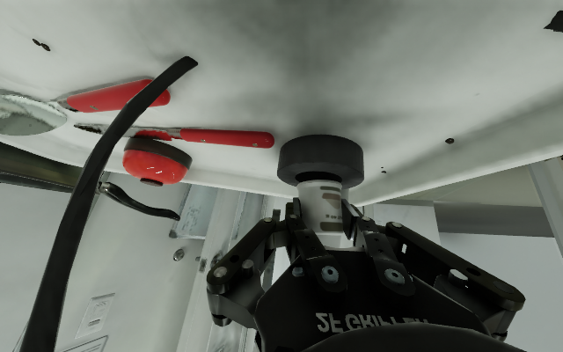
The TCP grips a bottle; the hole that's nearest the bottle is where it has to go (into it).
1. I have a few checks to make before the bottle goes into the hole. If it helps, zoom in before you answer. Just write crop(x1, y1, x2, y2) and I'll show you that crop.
crop(260, 140, 370, 250)
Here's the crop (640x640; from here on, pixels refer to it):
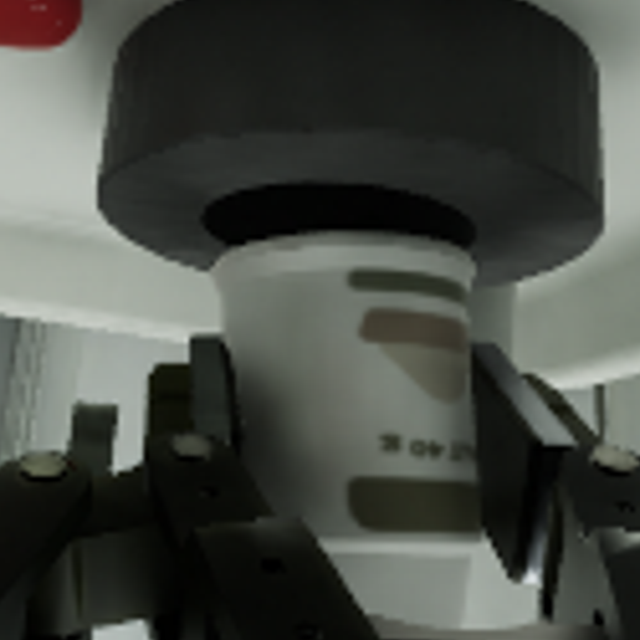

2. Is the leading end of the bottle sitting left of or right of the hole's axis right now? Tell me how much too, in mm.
Right, 1.1 mm

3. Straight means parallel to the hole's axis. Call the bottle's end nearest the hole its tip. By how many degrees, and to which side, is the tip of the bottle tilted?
5° to the left

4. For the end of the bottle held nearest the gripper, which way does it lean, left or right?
right

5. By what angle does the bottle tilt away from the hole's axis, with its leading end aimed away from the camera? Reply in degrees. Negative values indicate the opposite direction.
-2

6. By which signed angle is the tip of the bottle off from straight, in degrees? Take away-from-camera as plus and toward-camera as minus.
-2°

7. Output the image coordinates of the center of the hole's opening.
(334, 231)

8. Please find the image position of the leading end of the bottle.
(339, 266)

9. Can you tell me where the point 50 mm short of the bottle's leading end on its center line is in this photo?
(352, 579)

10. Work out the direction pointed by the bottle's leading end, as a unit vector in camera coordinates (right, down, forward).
[0.03, -0.95, 0.30]

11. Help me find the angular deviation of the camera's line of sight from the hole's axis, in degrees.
71 degrees

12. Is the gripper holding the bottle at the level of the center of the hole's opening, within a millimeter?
No

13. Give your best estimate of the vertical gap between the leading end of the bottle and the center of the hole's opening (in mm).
6.3 mm

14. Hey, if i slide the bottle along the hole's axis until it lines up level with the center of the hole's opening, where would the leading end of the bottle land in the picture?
(341, 231)
